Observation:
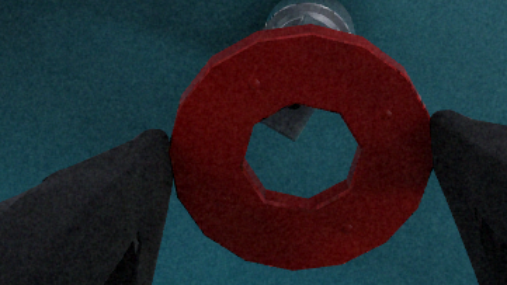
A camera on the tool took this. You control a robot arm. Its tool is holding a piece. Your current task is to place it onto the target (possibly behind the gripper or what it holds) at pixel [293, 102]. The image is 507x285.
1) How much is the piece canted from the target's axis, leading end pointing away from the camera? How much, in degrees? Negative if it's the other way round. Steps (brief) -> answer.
Leading end at (300, 145)
10 mm back along its center line: (303, 173)
If it were straight, that would be at (296, 167)
The difference has a component of 5.5 px away from the camera
At about 5.87 px/mm, that's 5.5 / 5.87 = 0.9 mm
Its rear end leans asin(0.9 / 10) = 5° that way, so its leading end points towards the camera
=> -5
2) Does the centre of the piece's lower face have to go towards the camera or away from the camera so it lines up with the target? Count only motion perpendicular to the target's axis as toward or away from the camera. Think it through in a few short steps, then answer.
Leading end at (300, 145), target at (293, 102)
Gap along the axis ≈ 18.3 mm
Pushed straight on, it lands at (307, 112)
Its miss has a component of 7.4 px away from the camera
Scale that way ≈ 5.13 px/mm
Offset = 7.4 / 5.13 = 1.4 mm
=> Towards
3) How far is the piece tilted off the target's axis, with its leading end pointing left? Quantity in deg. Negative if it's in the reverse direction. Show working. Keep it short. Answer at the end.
Leading end at (300, 145)
10 mm back along its center line: (303, 173)
If it were straight, that would be at (296, 167)
The difference has a component of 7.9 px right
At about 6.3 px/mm, that's 7.9 / 6.3 = 1.3 mm
Its rear end leans asin(1.3 / 10) = 7° that way, so its leading end points left
=> 7
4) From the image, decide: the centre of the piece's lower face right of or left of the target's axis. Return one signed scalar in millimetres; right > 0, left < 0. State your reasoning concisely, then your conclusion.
Leading end at (300, 145), target at (293, 102)
Gap along the axis ≈ 18.3 mm
Pushed straight on, it lands at (307, 112)
Its miss has a component of 15.6 px right
Scale that way ≈ 5.39 px/mm
Offset = 15.6 / 5.39 = 2.9 mm
=> 2.9
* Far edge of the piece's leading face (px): (275, 255)
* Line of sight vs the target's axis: 18°
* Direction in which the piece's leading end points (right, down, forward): [-0.02, -0.41, 0.91]
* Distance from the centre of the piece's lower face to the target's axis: 3.2 mm
